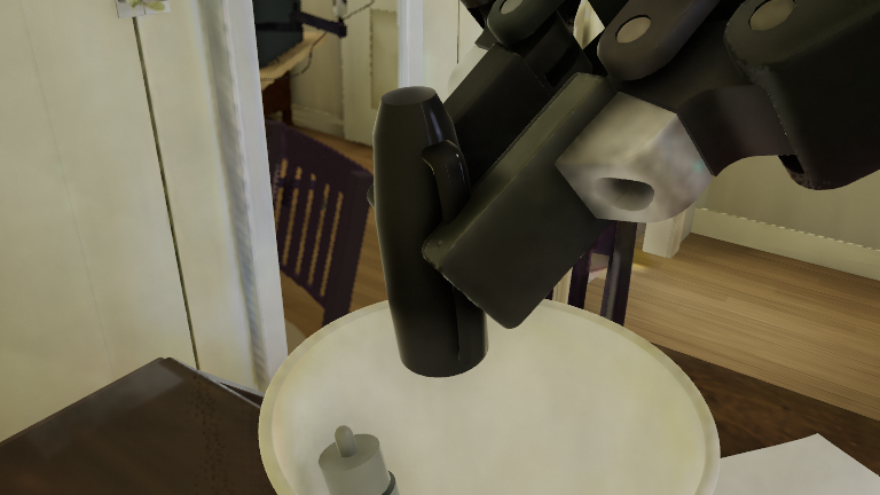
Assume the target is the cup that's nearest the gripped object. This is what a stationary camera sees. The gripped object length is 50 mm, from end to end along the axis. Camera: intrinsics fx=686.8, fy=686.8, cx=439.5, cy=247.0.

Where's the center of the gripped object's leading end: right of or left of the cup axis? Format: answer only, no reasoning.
left
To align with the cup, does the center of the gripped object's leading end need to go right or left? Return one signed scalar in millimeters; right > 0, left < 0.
+8.1
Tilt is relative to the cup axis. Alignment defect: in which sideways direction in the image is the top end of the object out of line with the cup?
Left
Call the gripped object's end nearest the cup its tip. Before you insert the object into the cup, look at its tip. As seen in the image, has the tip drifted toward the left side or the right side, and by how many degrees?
The right side, 6 degrees
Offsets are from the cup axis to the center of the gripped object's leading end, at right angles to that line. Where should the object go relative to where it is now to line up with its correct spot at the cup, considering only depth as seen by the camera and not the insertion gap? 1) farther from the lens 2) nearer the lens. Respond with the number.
1
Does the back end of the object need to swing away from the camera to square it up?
Yes
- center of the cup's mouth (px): (484, 397)
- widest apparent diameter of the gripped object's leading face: 90 px
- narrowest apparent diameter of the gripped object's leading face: 57 px
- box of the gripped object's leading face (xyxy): [399, 319, 488, 377]
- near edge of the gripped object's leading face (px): (442, 377)
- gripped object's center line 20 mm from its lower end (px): (431, 257)
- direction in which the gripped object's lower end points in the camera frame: [0.11, 0.85, 0.51]
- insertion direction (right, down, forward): [0.00, 0.90, 0.44]
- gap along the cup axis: 15.4 mm
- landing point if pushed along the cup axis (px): (443, 411)
